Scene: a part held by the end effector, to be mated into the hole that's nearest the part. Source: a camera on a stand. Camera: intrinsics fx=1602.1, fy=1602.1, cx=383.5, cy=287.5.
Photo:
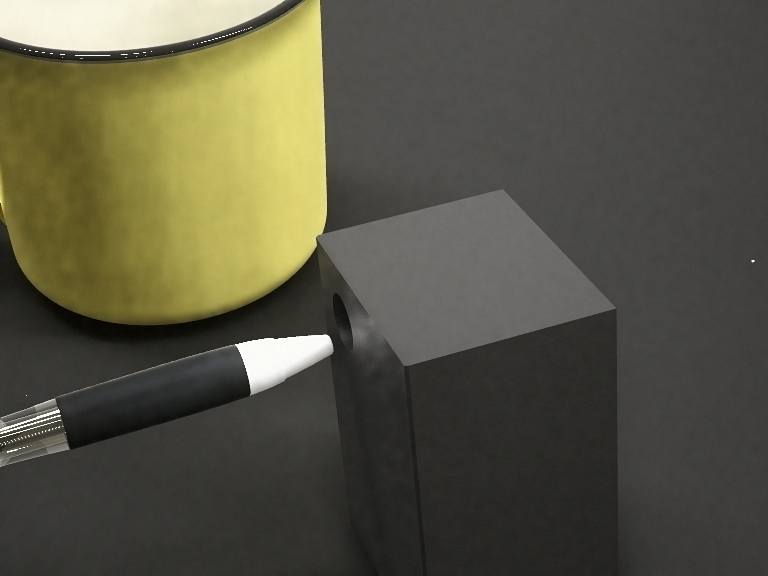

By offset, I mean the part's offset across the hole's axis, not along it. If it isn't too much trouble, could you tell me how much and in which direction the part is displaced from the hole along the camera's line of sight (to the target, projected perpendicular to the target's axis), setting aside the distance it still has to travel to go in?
3 mm away from the camera

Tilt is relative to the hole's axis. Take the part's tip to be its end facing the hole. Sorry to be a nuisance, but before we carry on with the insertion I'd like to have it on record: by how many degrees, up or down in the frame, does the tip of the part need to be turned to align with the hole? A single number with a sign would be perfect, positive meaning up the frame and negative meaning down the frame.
-2°

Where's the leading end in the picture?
(330, 343)

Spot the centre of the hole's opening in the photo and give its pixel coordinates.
(342, 322)

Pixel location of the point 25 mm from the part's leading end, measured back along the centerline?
(209, 380)

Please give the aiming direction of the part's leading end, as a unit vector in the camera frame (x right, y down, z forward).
[0.93, -0.27, 0.25]

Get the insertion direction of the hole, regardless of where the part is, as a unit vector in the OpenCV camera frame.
[0.94, -0.24, 0.25]

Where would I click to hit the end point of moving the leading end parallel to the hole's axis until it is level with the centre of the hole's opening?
(344, 340)

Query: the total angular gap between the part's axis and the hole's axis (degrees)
2
